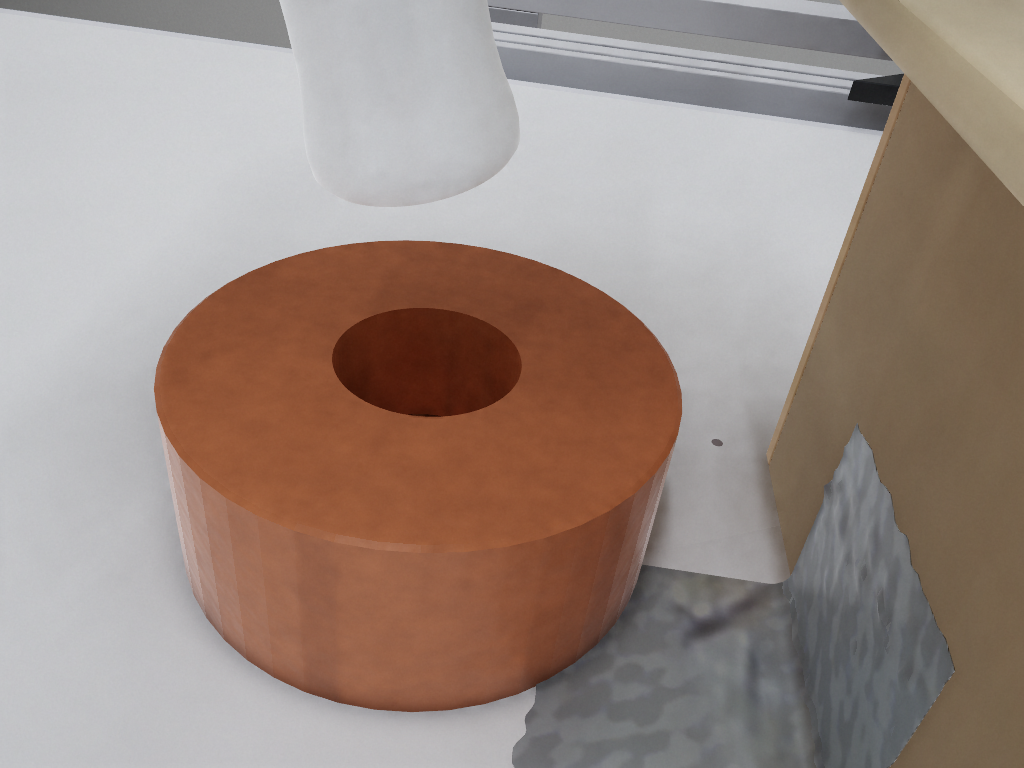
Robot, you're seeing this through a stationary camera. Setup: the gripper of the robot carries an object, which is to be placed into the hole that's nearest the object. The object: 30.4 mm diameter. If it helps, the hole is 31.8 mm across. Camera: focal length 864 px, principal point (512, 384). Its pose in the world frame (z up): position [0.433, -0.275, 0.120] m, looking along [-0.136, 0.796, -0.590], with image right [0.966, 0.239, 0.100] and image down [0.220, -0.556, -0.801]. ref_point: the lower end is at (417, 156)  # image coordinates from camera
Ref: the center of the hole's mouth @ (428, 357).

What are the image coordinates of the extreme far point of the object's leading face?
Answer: (418, 111)
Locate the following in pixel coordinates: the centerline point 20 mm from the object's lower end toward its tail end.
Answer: (388, 15)
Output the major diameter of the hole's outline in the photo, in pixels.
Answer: 189 px
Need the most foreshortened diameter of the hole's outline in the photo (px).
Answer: 108 px
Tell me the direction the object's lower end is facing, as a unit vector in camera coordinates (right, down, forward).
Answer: [0.12, 0.73, 0.67]
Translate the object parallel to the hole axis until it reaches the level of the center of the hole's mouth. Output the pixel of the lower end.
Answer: (410, 356)
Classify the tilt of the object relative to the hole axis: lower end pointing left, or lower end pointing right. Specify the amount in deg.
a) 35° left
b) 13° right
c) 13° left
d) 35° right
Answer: b
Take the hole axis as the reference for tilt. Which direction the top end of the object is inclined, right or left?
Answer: It is inclined to the left.
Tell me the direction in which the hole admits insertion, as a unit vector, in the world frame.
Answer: [0.00, 0.00, -1.00]
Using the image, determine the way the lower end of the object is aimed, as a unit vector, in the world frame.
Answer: [0.18, 0.15, -0.97]
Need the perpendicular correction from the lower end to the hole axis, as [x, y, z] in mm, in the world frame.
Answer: [2.9, 0.8, 0.0]
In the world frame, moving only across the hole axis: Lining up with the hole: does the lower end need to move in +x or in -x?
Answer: +x
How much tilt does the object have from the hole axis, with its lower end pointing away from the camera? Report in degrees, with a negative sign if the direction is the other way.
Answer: 5
